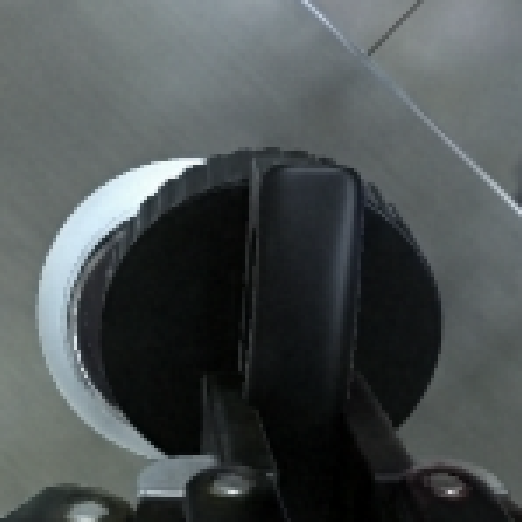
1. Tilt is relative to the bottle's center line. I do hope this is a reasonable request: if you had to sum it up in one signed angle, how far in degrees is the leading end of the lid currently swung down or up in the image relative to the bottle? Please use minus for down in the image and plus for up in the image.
+18°
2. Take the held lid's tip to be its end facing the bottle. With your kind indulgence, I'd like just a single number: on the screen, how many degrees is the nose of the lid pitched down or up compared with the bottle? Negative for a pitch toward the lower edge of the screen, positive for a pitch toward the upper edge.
+18°
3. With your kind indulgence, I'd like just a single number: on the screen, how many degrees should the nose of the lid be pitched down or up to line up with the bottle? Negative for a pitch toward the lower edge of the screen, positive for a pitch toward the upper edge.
-18°
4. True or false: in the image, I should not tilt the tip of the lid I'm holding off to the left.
True
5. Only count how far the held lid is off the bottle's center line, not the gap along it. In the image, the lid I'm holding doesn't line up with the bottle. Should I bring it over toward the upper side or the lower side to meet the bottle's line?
lower
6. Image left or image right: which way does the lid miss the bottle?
Image right
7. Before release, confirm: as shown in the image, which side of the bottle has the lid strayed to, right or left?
Right
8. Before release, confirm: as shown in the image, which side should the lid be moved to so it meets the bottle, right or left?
Left
